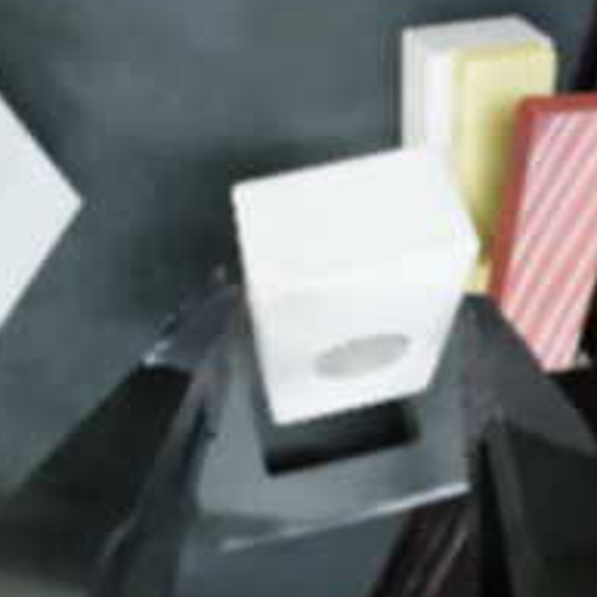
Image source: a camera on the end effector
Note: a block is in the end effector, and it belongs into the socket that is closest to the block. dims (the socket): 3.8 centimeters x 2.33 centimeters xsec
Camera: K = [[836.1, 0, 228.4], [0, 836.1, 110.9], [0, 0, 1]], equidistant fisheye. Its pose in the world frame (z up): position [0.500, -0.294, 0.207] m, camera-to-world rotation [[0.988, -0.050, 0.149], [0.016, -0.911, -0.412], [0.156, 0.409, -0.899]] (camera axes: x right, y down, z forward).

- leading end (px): (341,366)
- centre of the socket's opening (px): (334,413)
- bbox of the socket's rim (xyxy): [246, 350, 423, 477]
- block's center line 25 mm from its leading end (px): (345,325)
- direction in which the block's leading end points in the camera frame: [0.08, 0.61, 0.79]
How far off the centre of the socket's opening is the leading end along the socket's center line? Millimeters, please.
Unclear from nearly end-on: roughly 0 to 11 mm. A look from the side would settle it.
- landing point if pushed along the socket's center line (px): (338,373)
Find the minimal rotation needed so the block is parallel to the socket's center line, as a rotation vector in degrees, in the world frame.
[5, 2, -2]
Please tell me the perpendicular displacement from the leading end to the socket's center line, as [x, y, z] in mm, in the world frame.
[-2.6, -5.4, 8.0]
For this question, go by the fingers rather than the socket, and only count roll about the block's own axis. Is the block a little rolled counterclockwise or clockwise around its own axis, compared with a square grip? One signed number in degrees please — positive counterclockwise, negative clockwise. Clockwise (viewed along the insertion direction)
18
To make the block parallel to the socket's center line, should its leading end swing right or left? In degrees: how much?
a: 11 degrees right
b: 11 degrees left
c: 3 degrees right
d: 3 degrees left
d
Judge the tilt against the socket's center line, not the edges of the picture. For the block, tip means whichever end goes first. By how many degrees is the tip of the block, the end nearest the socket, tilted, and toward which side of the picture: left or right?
3° to the right
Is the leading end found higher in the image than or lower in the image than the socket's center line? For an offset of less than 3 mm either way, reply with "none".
higher
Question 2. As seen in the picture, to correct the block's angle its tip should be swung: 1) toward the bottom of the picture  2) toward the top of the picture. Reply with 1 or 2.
2
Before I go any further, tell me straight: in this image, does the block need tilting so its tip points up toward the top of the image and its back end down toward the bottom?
Yes
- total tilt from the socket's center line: 6 degrees
